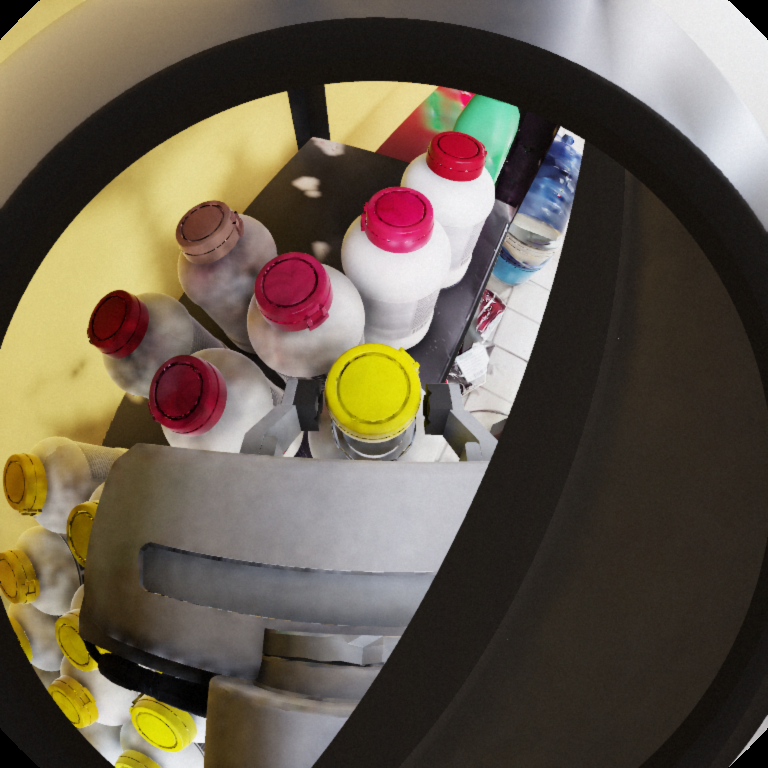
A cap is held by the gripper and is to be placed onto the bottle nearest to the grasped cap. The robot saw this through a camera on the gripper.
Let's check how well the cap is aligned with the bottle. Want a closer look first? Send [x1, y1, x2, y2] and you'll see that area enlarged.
[290, 300, 480, 490]
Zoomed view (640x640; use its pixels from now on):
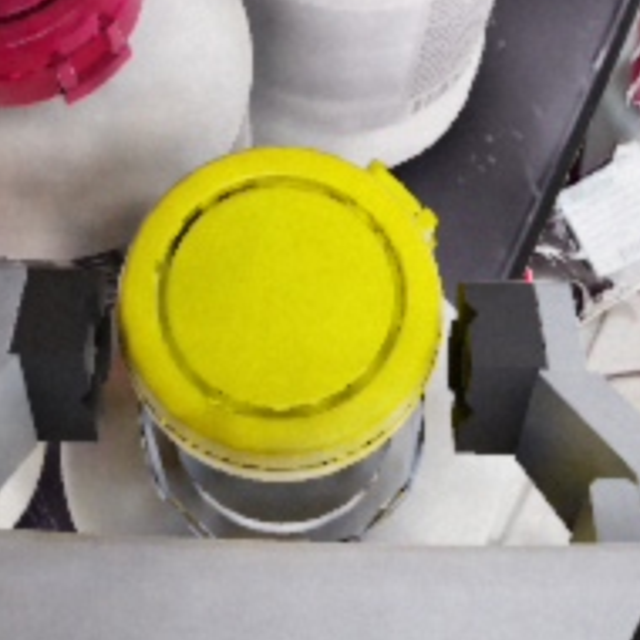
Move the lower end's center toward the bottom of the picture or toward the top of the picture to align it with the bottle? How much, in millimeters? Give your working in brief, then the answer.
Lower end at (285, 318), bottle at (282, 412)
Gap along the axis ≈ 1.6 mm
Pushed straight on, it lands at (285, 320)
Its miss has a component of 91.8 px toward the top of the picture
Scale that way ≈ 7.05 px/mm
Offset = 91.8 / 7.05 = 13.0 mm
So: Down, 13.0 mm
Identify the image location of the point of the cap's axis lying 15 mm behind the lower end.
(286, 292)
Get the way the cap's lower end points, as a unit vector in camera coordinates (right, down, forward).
[-0.03, 0.24, 0.97]
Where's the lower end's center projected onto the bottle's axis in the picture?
(282, 410)
